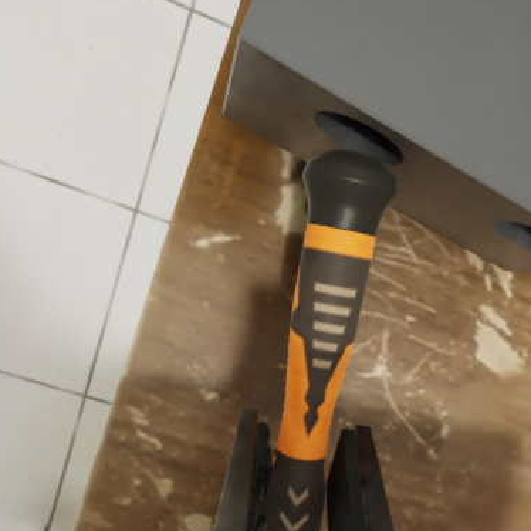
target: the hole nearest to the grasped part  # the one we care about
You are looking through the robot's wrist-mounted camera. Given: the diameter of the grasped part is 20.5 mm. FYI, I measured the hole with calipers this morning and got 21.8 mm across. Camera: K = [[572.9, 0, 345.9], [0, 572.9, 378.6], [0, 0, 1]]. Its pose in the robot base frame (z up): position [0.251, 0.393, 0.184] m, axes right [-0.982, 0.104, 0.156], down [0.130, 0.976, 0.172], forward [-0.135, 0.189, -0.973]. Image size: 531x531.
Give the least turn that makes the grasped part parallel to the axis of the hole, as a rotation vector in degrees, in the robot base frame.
[4, -2, -15]
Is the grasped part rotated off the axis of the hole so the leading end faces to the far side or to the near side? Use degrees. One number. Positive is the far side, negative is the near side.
-5
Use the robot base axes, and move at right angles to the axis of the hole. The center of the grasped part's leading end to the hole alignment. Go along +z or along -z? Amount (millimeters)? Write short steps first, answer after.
Move right ≈ -0.6 mm, along [-0.86, 0.51, 0.07]
Move to the far side ≈ 5.1 mm, along [-0.06, 0.03, -1.00]
z: -0.6 × 0.07 + 5.1 × -1.0 = -5.1 mm
=> -z, 5.1 mm
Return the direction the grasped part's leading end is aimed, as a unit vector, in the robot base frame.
[-0.28, -0.96, 0.07]
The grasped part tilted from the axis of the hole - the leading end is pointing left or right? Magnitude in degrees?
left, 14°
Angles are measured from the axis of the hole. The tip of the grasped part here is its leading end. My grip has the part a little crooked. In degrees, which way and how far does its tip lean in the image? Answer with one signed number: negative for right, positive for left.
14°
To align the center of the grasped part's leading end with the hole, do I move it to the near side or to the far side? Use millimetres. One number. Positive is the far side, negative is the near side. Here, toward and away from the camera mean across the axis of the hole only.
5.1
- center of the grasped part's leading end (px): (356, 152)
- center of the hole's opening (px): (358, 138)
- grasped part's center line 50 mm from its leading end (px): (314, 379)
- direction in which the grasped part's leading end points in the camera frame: [0.19, -0.96, -0.21]
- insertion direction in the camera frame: [0.42, -0.90, -0.09]
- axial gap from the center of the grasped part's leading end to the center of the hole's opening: 4.1 mm
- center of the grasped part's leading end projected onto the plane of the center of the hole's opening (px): (364, 133)
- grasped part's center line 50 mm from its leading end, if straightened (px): (260, 367)
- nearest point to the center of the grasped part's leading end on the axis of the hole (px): (350, 156)
